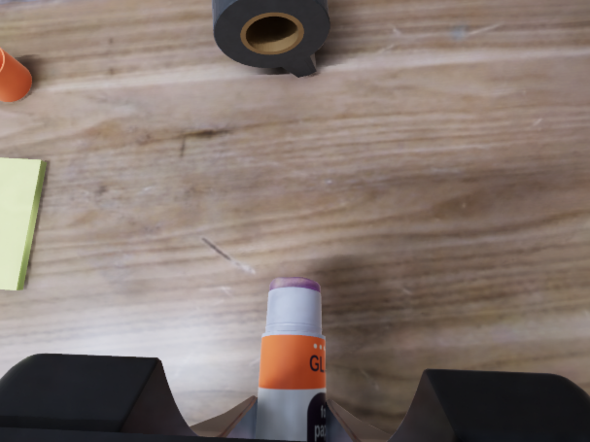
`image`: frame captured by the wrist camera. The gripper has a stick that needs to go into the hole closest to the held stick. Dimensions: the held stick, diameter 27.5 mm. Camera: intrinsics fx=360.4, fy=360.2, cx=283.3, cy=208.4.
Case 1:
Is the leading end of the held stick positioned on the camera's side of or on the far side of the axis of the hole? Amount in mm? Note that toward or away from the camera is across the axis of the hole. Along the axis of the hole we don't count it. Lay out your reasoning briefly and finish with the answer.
Leading end at (294, 282), hole at (272, 35)
Gap along the axis ≈ 129.4 mm
Pushed straight in, it lands at (272, 35)
Its miss has a component of 0.3 px away from the camera
Scale that way ≈ 1.24 px/mm
Offset = 0.3 / 1.24 = 0.2 mm
Answer: 0.2 mm to the far side

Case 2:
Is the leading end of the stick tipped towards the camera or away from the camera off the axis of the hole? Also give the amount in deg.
18° away

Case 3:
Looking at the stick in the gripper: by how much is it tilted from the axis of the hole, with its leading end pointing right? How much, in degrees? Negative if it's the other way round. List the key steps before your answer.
Leading end at (294, 282)
50 mm back along its center line: (291, 403)
If it were straight, that would be at (305, 397)
The difference has a component of 13.6 px left
At about 2.38 px/mm, that's 13.6 / 2.38 = 5.7 mm
Its tail end leans asin(5.7 / 50) = 7° that way, so its leading end points right
Answer: +7

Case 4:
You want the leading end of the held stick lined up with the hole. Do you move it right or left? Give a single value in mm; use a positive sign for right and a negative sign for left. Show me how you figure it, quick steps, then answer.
Leading end at (294, 282), hole at (272, 35)
Gap along the axis ≈ 129.4 mm
Pushed straight in, it lands at (272, 35)
Its miss has a component of 0.4 px right
Scale that way ≈ 1.88 px/mm
Offset = 0.4 / 1.88 = 0.2 mm
Answer: -0.2

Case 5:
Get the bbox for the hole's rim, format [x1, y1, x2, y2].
[245, 16, 298, 51]

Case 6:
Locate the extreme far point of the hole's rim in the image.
(273, 51)

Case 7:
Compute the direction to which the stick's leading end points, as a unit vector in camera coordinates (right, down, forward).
[0.04, -0.88, 0.47]

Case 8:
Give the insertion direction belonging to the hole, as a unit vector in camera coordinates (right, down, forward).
[-0.09, -0.98, 0.19]

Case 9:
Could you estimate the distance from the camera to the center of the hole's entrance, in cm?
21.3 cm

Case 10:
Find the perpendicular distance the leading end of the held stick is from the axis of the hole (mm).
0.3
